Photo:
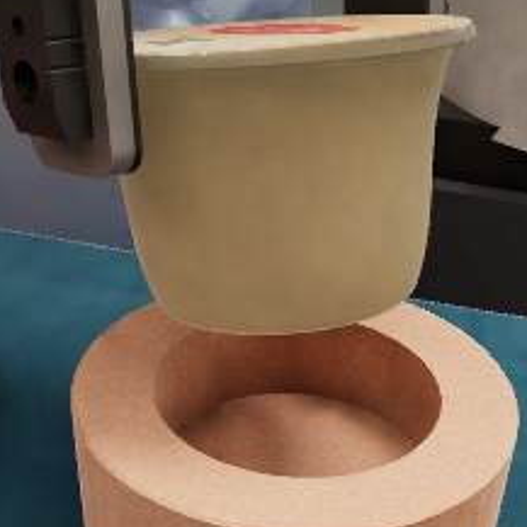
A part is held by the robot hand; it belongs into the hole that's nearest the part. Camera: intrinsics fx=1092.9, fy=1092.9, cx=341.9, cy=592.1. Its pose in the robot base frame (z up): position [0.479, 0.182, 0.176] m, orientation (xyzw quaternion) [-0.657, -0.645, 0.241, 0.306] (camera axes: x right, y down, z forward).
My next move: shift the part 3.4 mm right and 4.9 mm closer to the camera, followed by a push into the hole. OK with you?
No. Tilt the part's top 7° right and 14° closer to the camera, pivoting on its bottom. Then make that move, and guide it straight in.
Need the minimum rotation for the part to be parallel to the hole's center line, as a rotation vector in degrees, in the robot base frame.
[-7, 14, 0]
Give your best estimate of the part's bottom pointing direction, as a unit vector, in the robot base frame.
[0.24, 0.12, -0.96]
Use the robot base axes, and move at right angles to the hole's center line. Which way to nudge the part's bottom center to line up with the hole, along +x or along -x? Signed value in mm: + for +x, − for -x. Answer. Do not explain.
5.0
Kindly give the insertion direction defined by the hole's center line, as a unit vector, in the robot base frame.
[0.00, 0.00, -1.00]
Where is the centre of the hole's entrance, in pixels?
(298, 387)
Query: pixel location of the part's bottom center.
(287, 297)
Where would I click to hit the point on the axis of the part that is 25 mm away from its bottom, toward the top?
(277, 172)
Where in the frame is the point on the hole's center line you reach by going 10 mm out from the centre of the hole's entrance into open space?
(300, 348)
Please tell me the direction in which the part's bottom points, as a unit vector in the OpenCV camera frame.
[0.05, 0.86, 0.51]
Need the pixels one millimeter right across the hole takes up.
4.6
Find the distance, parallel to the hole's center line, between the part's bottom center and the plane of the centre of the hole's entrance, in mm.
19.0 mm
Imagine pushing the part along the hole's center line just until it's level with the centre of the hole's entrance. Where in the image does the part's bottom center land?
(283, 374)
